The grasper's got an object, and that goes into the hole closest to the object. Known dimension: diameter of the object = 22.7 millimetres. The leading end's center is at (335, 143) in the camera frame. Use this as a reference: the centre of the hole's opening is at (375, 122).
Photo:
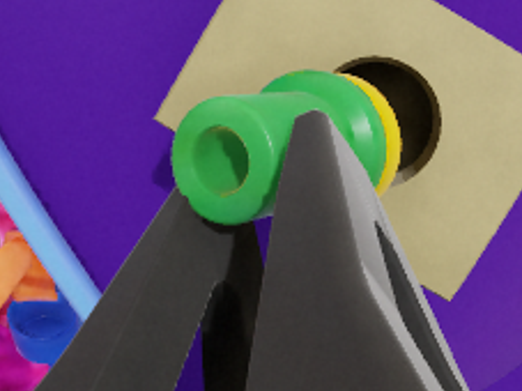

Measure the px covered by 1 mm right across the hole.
5.4

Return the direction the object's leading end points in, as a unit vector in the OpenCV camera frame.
[0.49, 0.01, 0.87]

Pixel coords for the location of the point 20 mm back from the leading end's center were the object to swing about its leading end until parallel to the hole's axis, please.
(324, 154)

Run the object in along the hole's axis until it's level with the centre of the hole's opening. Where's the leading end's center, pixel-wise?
(341, 137)

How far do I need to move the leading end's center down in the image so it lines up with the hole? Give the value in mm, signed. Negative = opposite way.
-2.6

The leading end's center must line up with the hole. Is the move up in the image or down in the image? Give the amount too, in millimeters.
2.6 mm up

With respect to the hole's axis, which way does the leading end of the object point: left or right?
Right

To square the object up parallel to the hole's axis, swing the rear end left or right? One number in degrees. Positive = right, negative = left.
21.7

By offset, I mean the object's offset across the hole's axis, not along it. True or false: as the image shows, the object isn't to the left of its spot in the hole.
False

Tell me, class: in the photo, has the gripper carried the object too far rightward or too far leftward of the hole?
It has carried it too far leftward.

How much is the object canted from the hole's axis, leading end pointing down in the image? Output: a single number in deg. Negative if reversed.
-0.3

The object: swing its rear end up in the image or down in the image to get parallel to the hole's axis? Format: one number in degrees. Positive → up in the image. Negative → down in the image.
0.3
